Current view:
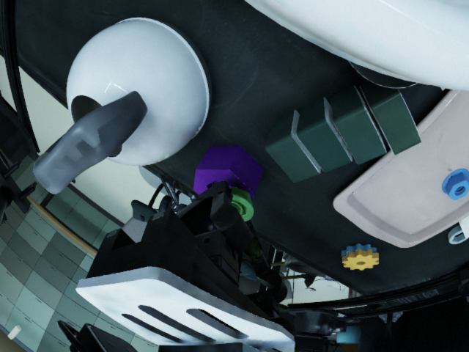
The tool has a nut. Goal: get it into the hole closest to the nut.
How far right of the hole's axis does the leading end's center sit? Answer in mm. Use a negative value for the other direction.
14.8

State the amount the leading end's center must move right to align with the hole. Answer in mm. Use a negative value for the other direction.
-14.8

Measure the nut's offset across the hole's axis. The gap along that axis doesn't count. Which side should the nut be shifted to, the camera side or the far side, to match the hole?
The far side, 10.2 mm.
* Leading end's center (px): [237, 197]
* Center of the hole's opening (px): [221, 192]
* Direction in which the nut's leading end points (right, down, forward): [0.30, -0.63, 0.71]
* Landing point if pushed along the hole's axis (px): [239, 192]
